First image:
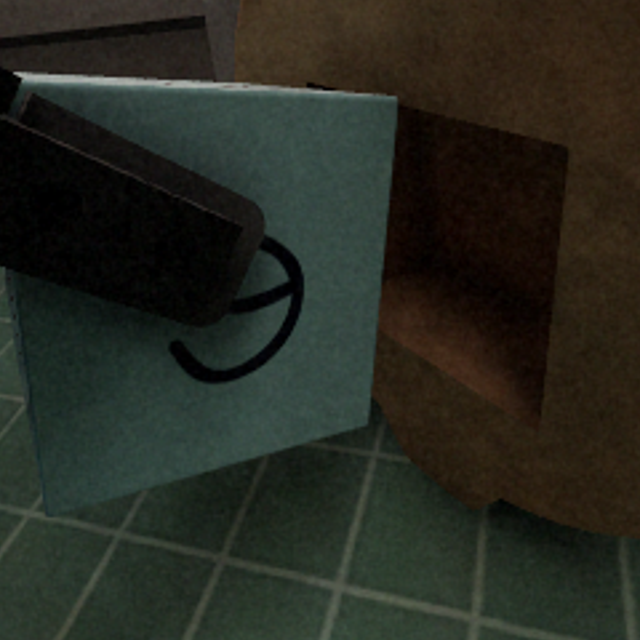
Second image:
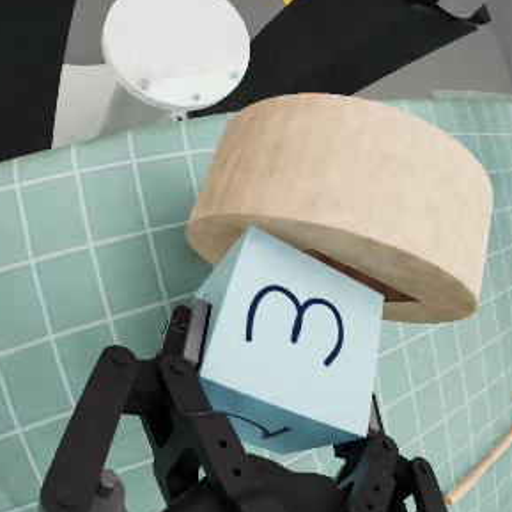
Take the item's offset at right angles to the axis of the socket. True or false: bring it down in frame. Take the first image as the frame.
True

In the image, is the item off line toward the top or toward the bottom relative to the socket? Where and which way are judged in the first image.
Toward the top

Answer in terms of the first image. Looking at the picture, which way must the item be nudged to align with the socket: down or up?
Down

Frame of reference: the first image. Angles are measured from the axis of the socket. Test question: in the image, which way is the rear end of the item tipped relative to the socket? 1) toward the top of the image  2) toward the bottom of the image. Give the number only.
1

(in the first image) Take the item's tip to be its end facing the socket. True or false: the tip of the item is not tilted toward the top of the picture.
True

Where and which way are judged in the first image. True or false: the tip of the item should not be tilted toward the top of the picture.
False

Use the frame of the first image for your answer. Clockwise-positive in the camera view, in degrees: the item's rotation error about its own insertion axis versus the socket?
-8°

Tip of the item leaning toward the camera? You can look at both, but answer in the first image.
No

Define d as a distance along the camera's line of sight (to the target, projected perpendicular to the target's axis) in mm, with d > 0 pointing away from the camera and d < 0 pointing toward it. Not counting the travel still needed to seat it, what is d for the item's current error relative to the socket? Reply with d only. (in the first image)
17.6
